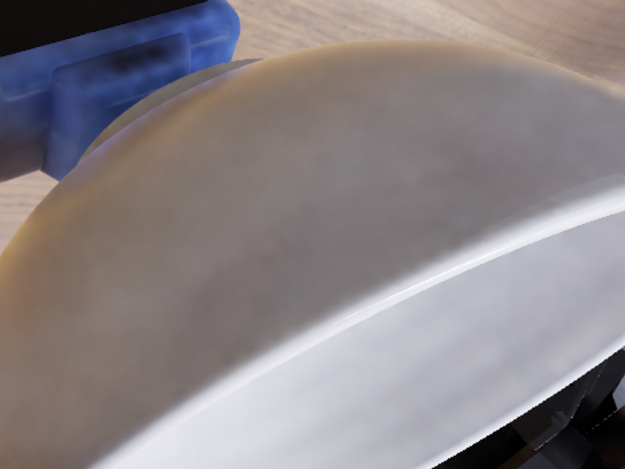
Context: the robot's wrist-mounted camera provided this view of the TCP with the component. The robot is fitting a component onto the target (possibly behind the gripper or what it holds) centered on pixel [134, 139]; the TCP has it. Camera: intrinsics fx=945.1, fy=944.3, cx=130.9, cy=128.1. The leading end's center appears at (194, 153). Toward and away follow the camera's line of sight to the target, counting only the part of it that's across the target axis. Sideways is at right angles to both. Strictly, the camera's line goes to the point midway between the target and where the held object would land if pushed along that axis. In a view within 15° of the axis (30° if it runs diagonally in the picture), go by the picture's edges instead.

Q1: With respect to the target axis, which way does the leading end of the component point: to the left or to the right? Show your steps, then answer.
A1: Leading end at (194, 153)
50 mm back along its center line: (317, 372)
If it were straight, that would be at (339, 359)
The difference has a component of 26.0 px to the left
At about 5.7 px/mm, that's 26.0 / 5.7 = 4.6 mm
Its back end leans asin(4.6 / 50) = 5° that way, so its leading end points to the right
Final answer: right
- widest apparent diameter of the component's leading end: 272 px
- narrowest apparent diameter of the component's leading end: 131 px
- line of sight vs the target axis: 60°
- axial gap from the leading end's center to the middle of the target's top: 10.5 mm
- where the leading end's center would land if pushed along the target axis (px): (168, 116)
